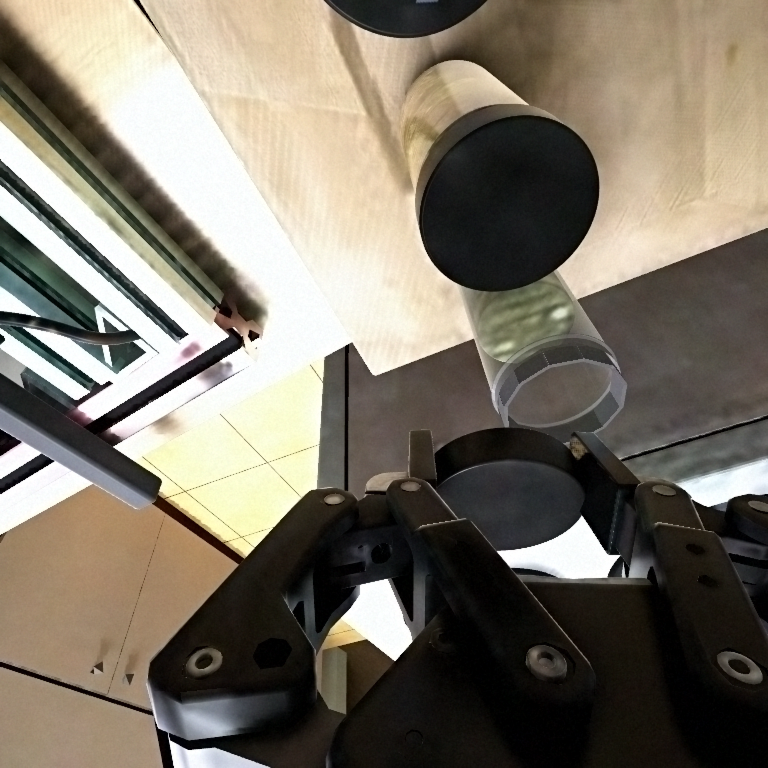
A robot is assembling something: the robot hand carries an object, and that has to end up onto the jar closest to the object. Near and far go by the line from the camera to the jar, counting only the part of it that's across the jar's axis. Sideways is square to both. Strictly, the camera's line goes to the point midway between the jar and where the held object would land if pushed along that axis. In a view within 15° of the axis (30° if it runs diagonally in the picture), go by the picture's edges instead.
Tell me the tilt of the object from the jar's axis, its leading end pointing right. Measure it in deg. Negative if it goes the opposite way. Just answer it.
5
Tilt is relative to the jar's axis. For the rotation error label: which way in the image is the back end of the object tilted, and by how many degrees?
Left, 5°
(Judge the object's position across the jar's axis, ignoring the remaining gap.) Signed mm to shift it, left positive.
-29 mm
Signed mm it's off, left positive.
29 mm
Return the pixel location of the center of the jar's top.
[564, 406]
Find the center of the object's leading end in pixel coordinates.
[498, 478]
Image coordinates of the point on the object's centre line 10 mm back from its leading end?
[502, 503]
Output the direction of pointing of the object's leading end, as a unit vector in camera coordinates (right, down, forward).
[0.04, -0.67, 0.74]
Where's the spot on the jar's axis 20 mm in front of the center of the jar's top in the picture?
[584, 448]
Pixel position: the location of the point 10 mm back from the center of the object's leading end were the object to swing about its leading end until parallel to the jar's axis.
[505, 503]
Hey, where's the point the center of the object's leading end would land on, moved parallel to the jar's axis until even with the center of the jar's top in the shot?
[483, 427]
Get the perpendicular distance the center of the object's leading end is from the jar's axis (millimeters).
29 mm
